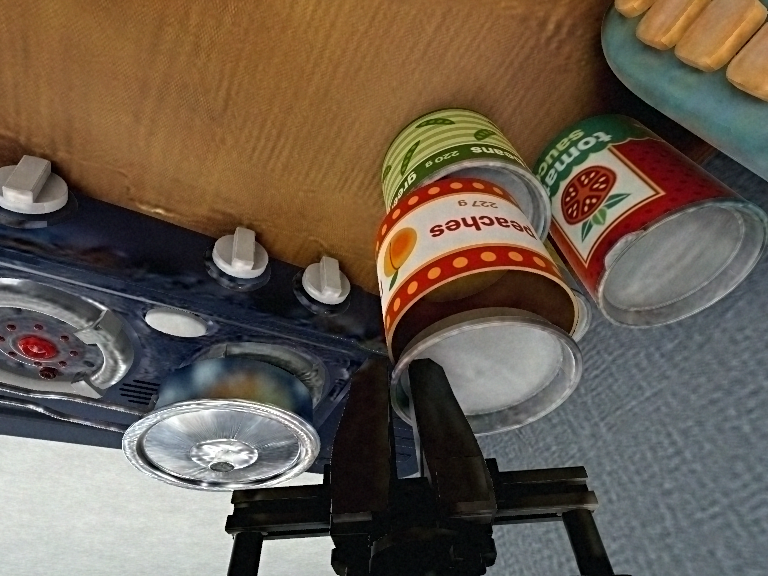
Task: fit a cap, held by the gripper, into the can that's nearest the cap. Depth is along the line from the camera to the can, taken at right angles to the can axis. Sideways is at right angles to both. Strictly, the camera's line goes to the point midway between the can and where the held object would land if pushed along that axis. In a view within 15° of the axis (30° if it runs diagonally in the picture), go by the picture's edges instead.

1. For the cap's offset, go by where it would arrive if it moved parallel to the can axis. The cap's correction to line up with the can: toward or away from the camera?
Toward
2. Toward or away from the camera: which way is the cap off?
Away from the camera
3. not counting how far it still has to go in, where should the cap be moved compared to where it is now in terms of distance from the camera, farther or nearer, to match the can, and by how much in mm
nearer, 12 mm
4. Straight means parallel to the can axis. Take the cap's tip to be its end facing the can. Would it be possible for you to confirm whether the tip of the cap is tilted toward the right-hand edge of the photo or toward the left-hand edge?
It is tilted toward the right-hand edge.
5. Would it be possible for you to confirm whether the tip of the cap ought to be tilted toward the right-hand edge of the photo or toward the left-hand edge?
It ought to be tilted toward the left-hand edge.
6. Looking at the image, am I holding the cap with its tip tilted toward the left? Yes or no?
No
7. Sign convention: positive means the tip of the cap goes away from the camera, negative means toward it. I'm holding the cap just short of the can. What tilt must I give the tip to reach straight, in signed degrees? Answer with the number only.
-2
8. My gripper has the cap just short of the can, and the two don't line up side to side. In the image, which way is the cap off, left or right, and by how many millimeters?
Left, 4 mm
